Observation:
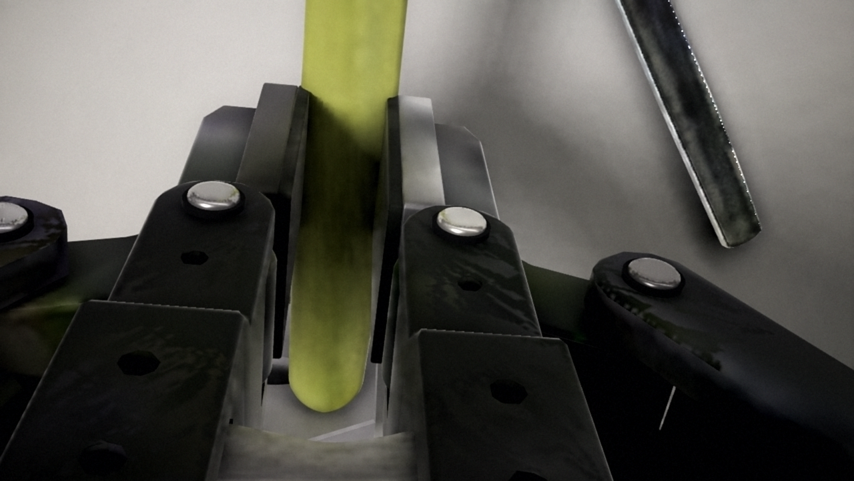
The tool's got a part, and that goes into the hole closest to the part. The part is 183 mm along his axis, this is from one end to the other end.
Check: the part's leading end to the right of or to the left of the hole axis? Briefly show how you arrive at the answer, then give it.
Leading end at (324, 399), hole at (272, 369)
Gap along the axis ≈ 0.9 mm
Pushed straight in, it lands at (324, 403)
Its miss has a component of 53.9 px to the right
Scale that way ≈ 5.6 px/mm
Offset = 53.9 / 5.6 = 9.6 mm
Answer: Right
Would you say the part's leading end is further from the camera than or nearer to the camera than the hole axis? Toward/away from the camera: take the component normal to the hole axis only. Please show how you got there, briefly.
Leading end at (324, 399), hole at (272, 369)
Gap along the axis ≈ 0.9 mm
Pushed straight in, it lands at (324, 403)
Its miss has a component of 31.1 px nearer to the camera
Scale that way ≈ 3.63 px/mm
Offset = 31.1 / 3.63 = 8.6 mm
Answer: Nearer
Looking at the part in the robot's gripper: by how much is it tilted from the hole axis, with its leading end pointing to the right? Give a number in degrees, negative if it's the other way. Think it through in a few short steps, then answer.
Leading end at (324, 399)
50 mm back along its center line: (345, 141)
If it were straight, that would be at (347, 139)
The difference has a component of 2.4 px to the left
At about 6.81 px/mm, that's 2.4 / 6.81 = 0.4 mm
Its tail end leans asin(0.4 / 50) = 0° that way
Answer: 0
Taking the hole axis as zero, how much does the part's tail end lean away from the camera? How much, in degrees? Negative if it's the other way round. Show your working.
Leading end at (324, 399)
50 mm back along its center line: (345, 141)
If it were straight, that would be at (347, 139)
The difference has a component of 2.0 px nearer to the camera
At about 2.81 px/mm, that's 2.0 / 2.81 = 0.7 mm
Its tail end leans asin(0.7 / 50) = 1° that way, so its leading end points further from the camera
Answer: -1
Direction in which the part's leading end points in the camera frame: [-0.12, 0.85, 0.51]
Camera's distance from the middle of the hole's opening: 16.6 cm
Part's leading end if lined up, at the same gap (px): (272, 366)
